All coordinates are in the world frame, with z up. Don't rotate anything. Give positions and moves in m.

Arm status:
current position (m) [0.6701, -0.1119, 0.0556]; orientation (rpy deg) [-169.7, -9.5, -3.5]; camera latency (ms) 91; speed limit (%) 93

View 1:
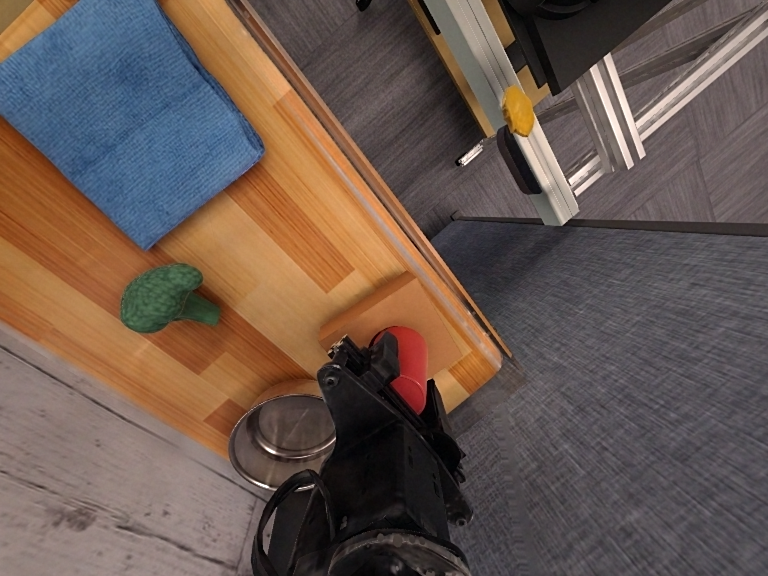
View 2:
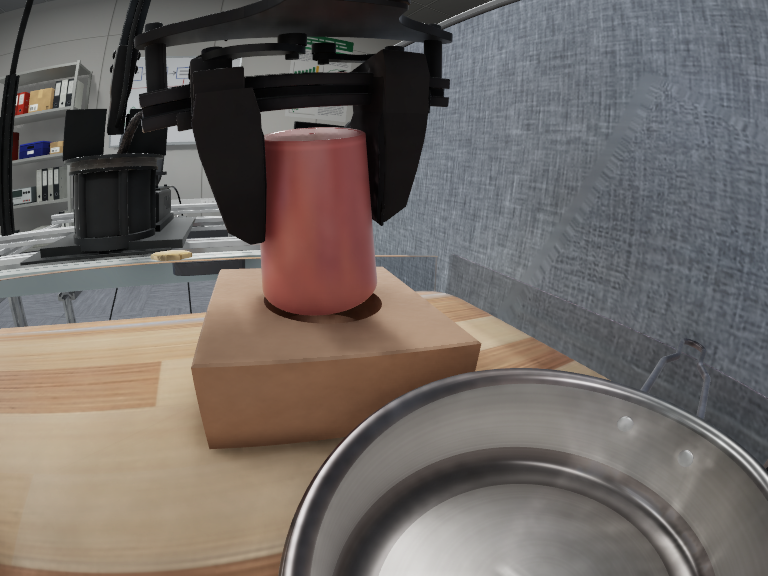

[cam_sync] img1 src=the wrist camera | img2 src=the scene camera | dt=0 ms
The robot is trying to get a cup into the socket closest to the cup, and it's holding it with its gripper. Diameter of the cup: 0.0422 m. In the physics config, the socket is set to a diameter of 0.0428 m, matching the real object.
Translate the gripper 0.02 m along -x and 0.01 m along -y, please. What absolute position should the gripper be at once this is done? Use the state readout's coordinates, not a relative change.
[0.6501, -0.1219, 0.0556]
